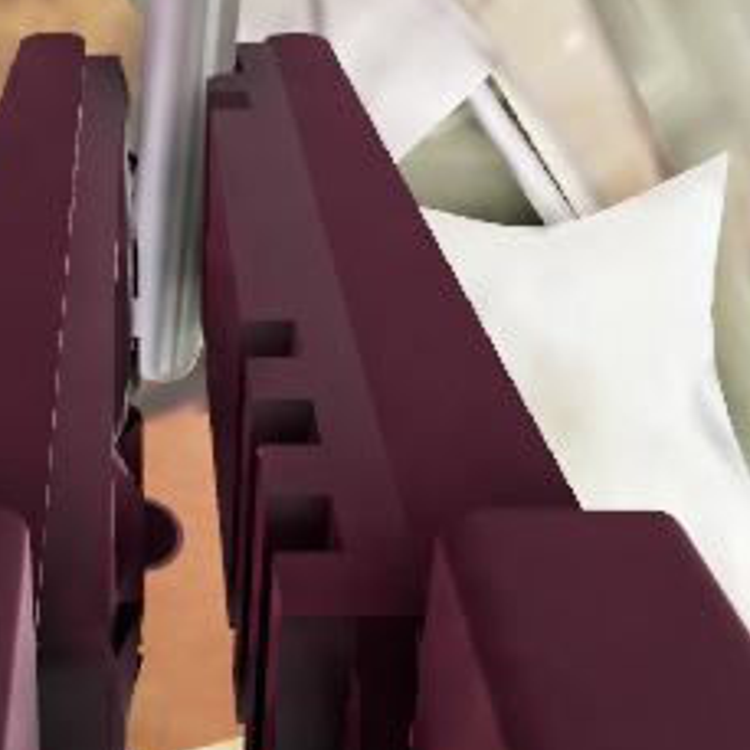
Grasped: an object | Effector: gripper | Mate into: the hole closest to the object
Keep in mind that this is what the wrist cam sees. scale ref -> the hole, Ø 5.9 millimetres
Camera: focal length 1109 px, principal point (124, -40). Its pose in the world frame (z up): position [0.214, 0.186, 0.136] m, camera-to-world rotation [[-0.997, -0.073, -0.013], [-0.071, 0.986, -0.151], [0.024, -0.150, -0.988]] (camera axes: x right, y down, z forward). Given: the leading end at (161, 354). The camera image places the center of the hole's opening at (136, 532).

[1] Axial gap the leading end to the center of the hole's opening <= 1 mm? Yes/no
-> no
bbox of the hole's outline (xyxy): [95, 500, 177, 566]
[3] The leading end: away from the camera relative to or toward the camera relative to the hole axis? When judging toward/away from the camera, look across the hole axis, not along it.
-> toward
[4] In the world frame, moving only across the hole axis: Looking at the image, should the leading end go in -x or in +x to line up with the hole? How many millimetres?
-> +x, 0.2 mm
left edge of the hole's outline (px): (95, 527)
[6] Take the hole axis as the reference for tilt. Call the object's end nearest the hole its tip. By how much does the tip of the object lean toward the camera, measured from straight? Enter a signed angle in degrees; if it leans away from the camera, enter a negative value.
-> -9°
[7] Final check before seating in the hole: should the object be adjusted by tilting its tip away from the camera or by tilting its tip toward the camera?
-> It should be adjusted by tilting its tip 9° toward the camera.
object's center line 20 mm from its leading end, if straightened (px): (189, 72)
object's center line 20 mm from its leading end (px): (184, 98)
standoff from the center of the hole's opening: 18.1 mm
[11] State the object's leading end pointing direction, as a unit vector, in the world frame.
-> [-0.02, 0.81, -0.59]
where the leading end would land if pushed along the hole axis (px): (139, 570)
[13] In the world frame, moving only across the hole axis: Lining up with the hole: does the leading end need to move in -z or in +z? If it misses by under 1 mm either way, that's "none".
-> -z
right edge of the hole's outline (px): (177, 538)
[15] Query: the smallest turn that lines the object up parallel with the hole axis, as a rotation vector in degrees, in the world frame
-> [9, -1, -1]
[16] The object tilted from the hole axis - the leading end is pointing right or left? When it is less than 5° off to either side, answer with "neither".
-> neither
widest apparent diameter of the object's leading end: 79 px
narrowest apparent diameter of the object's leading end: 60 px
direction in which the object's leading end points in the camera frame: [-0.05, 0.89, 0.46]
